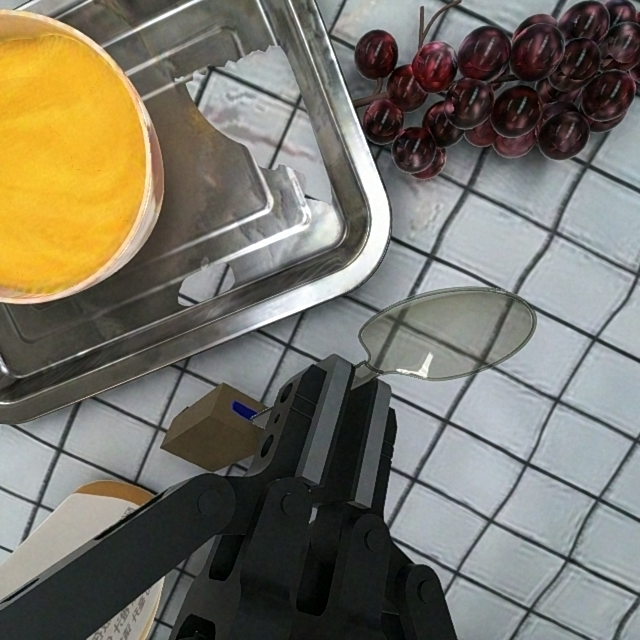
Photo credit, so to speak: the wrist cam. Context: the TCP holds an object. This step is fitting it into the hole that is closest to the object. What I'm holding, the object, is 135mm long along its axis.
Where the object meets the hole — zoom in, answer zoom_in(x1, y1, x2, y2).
zoom_in(200, 370, 300, 470)
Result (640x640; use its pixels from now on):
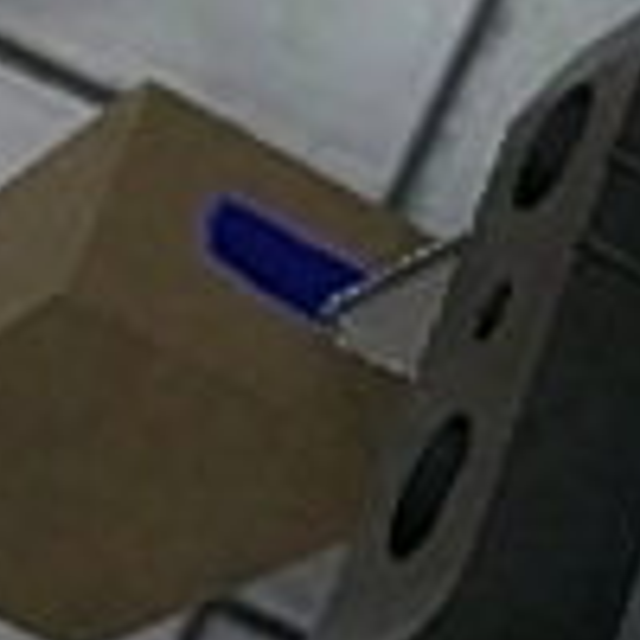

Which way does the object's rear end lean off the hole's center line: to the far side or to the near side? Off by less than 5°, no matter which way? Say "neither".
near side

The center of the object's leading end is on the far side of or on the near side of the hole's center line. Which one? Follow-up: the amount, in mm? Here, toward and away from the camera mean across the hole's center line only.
2 mm to the far side

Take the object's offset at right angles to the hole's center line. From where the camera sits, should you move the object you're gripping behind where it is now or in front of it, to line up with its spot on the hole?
In front
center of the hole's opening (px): (296, 272)
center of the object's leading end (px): (370, 353)
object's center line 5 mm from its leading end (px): (399, 338)
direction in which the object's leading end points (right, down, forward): [-0.49, 0.38, 0.78]
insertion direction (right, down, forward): [-0.60, 0.43, 0.68]
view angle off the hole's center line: 33°

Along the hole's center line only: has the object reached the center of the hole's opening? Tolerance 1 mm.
yes
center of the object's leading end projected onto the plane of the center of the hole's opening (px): (365, 356)
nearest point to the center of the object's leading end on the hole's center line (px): (301, 270)
